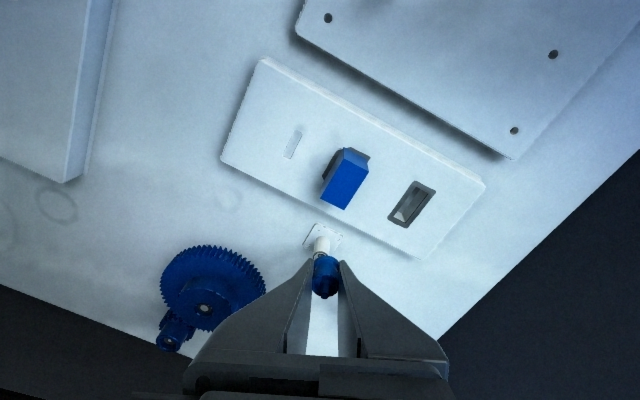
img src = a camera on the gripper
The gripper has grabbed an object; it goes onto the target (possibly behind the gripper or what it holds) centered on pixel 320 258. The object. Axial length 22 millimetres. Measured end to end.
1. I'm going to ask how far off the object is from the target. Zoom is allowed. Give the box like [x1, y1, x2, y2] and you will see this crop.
[270, 230, 370, 330]
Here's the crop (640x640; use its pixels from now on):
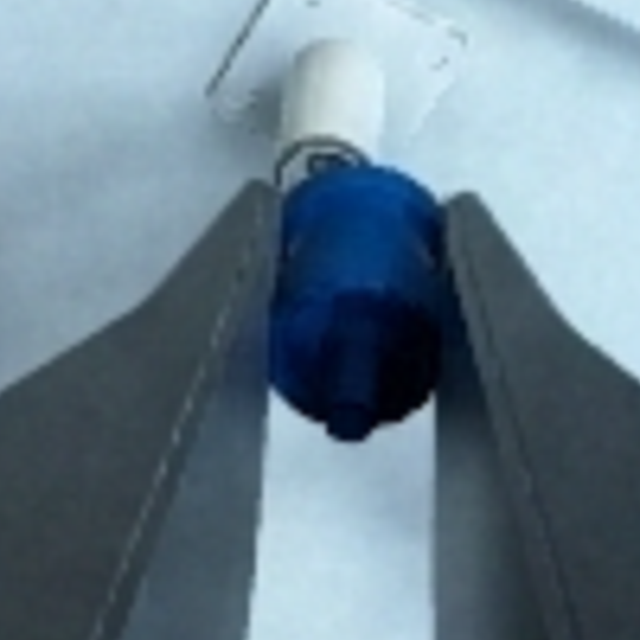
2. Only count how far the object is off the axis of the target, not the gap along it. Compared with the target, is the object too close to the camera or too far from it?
Too far
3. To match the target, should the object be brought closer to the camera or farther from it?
Closer
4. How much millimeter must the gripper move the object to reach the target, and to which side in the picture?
3.3 mm to the left
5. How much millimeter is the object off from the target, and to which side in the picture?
3.3 mm to the right
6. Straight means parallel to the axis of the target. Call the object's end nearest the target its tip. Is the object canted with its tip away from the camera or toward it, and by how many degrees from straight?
Tip away from the camera, 4°
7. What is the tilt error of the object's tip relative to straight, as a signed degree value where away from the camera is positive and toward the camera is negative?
+4°
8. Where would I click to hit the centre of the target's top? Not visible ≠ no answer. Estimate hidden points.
(324, 183)
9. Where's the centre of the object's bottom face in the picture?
(360, 239)
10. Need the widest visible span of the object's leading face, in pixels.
185 px
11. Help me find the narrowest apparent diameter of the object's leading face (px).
154 px
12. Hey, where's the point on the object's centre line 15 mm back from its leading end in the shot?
(353, 359)
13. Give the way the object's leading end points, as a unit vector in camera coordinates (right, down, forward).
[0.06, -0.38, 0.92]
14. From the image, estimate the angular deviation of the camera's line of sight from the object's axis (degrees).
35°
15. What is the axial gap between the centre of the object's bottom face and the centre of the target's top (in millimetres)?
2.9 mm
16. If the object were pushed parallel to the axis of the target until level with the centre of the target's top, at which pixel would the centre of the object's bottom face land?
(362, 216)
